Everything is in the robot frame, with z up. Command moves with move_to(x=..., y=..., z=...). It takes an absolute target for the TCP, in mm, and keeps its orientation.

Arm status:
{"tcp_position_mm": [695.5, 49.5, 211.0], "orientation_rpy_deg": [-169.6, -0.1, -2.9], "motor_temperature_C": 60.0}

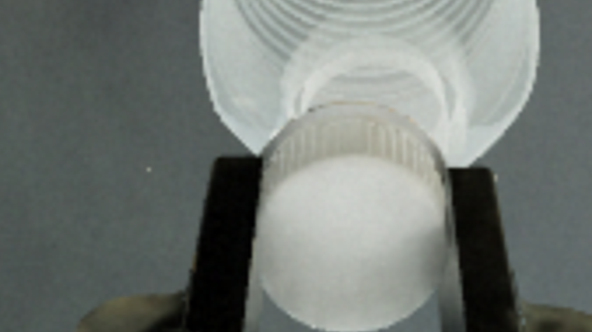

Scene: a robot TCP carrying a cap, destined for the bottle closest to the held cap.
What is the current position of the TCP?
[695.5, 49.5, 211.0]
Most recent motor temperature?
60.0 C
